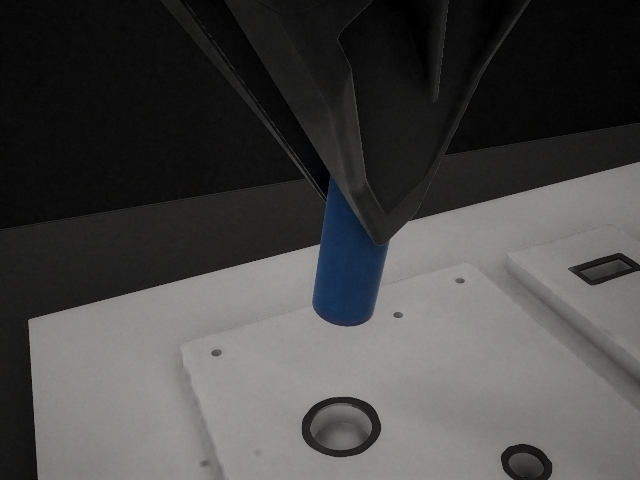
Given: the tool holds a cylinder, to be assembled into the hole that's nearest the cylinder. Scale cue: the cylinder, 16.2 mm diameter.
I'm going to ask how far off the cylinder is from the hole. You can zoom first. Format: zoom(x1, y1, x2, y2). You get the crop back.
zoom(170, 130, 500, 460)
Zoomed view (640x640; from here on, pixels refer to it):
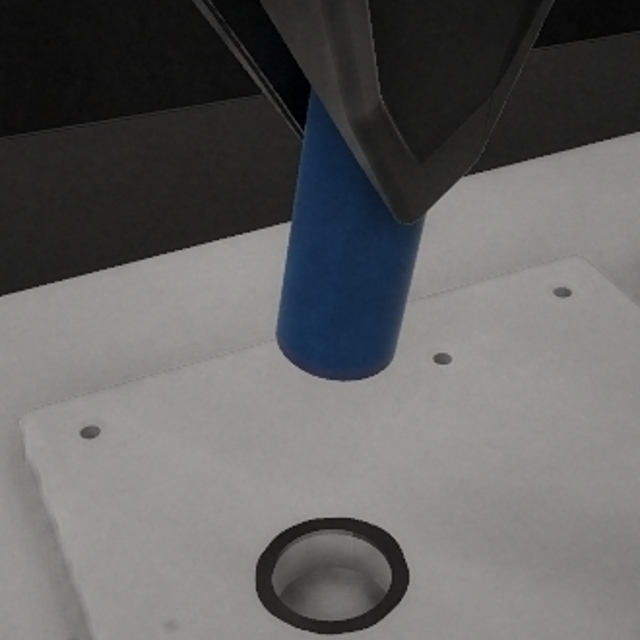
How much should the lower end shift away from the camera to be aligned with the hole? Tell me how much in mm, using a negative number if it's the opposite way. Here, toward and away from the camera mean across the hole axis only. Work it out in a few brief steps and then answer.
Lower end at [335, 341], hole at [331, 573]
Gap along the axis ≈ 35.9 mm
Pushed straight in, it lands at [341, 536]
Its miss has a component of 36.5 px away from the camera
Scale that way ≈ 5.16 px/mm
Offset = 36.5 / 5.16 = 7.1 mm
Answer: -7.1
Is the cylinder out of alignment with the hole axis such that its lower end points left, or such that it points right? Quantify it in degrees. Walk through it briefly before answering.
Lower end at [335, 341]
20 mm back along its center line: [357, 222]
If it were straight, that would be at [331, 212]
The difference has a component of 25.7 px right
At about 8.07 px/mm, that's 25.7 / 8.07 = 3.2 mm
Its back end leans asin(3.2 / 20) = 9° that way, so its lower end points left
Answer: Left, 9°
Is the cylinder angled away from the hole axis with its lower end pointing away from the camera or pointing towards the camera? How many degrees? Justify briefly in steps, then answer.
If it were straight, the cylinder would be seen about 53° from end-on
It's seen about 48° from end-on
Its back end leans 53 - 48 = 5° towards the camera, so its lower end points away from the camera
Answer: Away, 5°
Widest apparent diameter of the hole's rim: 121 px
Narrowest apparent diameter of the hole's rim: 91 px
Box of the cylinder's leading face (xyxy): [275, 300, 395, 384]
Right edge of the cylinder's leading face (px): [395, 346]
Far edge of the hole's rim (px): [330, 529]
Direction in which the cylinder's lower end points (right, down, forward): [-0.12, 0.79, 0.60]
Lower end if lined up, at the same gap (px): [323, 375]
